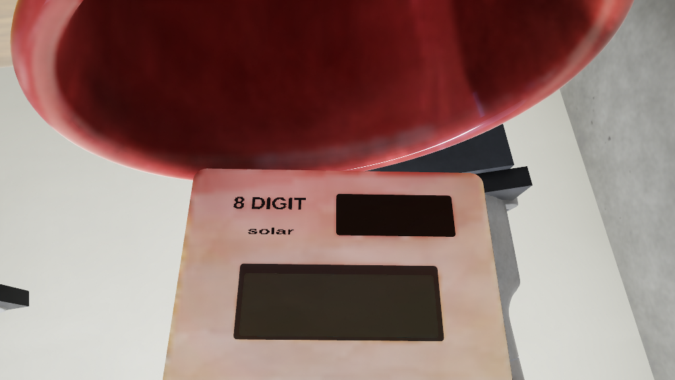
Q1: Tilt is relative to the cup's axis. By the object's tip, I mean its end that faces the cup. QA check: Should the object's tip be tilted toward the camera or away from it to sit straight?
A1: The tip should be tilted 15° toward the camera.
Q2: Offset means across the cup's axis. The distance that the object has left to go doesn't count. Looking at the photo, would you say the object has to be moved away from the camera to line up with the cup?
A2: No
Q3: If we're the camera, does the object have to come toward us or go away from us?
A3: toward us
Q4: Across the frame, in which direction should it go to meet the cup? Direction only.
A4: right
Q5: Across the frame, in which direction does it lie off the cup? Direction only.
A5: left
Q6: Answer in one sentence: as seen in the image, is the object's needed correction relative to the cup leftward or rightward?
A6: Its needed correction is rightward.
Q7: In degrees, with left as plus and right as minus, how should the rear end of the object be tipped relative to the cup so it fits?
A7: -10°
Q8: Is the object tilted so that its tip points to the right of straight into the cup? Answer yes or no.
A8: yes
